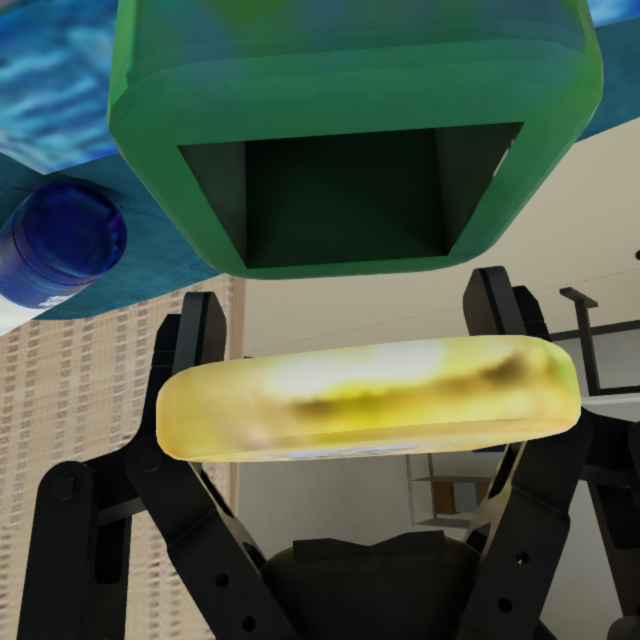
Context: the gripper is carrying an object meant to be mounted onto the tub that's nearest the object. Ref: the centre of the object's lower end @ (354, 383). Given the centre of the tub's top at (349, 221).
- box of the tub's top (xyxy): [85, 77, 632, 286]
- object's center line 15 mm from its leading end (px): (359, 450)
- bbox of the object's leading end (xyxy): [184, 329, 556, 409]
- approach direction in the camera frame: [-0.05, -0.98, 0.22]
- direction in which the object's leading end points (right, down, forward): [-0.05, -0.96, 0.28]
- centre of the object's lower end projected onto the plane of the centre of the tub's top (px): (347, 266)

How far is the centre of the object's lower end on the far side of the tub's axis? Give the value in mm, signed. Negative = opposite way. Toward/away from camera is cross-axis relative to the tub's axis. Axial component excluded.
27

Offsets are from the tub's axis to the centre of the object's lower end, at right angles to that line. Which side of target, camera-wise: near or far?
Far.

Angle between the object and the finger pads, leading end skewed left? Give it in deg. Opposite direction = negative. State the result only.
-1

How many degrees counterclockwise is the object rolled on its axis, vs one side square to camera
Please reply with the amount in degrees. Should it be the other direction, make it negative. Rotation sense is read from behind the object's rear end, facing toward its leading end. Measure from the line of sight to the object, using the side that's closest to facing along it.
-2

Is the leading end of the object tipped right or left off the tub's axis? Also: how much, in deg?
0°

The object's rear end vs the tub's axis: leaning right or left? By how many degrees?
0°

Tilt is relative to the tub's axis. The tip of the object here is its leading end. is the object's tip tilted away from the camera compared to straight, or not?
yes

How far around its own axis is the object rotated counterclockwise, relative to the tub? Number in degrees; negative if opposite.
0
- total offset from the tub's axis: 27 mm
